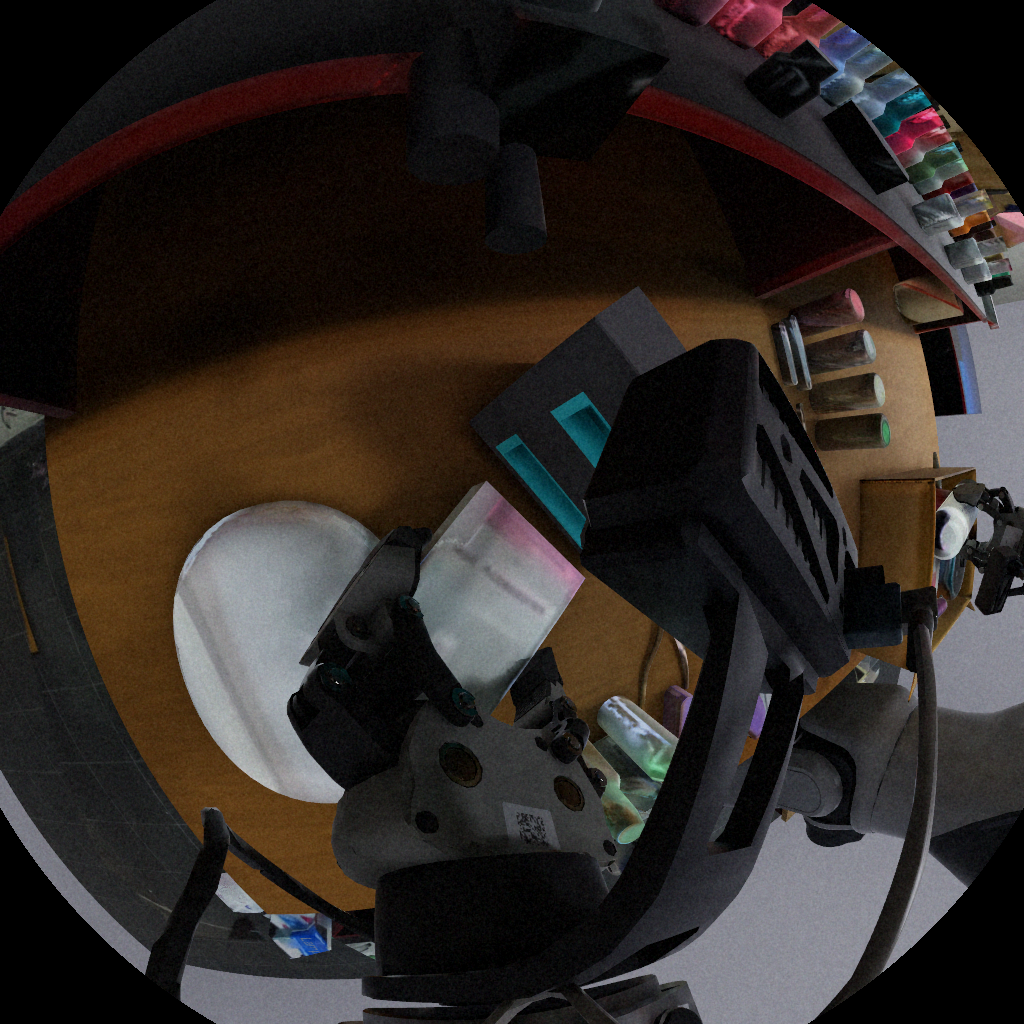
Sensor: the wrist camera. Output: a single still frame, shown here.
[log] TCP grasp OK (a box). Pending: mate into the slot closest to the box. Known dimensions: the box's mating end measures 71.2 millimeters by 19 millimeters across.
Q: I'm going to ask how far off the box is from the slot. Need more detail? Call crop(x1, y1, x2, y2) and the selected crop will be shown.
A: crop(320, 350, 670, 700)
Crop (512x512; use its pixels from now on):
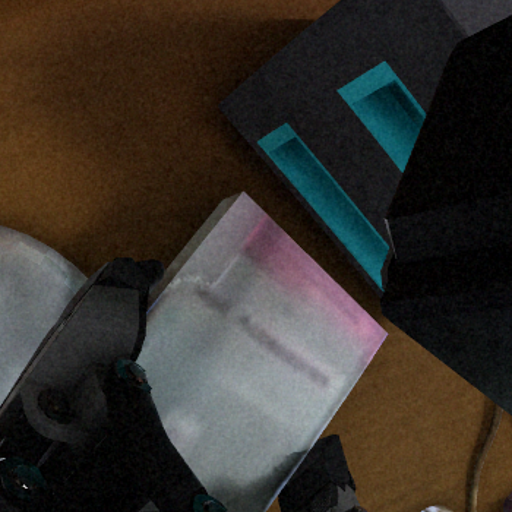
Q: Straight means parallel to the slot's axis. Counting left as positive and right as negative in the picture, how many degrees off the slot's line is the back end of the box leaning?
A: -3°
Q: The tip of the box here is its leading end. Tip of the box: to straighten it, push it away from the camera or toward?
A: Away
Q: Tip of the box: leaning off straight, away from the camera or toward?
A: Toward
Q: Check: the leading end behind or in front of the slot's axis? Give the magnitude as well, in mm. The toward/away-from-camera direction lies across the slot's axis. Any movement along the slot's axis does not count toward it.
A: 2 mm behind
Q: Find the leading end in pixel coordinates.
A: (306, 267)
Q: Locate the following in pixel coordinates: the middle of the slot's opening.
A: (346, 222)
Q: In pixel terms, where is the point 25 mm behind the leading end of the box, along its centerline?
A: (263, 325)
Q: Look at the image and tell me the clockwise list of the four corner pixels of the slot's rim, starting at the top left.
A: (268, 152), (295, 136), (422, 291), (388, 295)
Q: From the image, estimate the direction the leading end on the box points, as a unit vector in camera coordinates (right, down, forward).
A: [0.59, -0.73, 0.35]
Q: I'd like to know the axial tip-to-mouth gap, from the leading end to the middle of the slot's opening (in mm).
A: 23
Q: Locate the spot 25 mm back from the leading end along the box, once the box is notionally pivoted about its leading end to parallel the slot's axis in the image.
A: (261, 320)
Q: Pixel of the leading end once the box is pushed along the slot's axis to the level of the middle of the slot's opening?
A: (344, 224)
